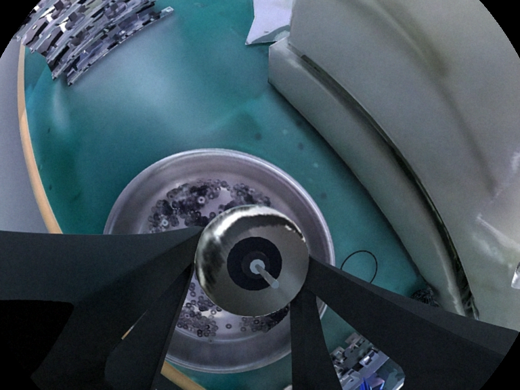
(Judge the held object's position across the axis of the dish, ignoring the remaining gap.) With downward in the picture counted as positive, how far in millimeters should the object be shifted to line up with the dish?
+17 mm
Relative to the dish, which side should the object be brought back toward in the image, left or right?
Left
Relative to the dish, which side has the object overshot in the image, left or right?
Right
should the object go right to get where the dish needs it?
no
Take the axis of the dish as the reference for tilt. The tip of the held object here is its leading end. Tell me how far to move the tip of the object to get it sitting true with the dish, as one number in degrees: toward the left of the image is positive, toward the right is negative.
-4°
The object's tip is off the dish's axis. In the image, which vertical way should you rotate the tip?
Up
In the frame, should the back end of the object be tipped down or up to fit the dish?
down
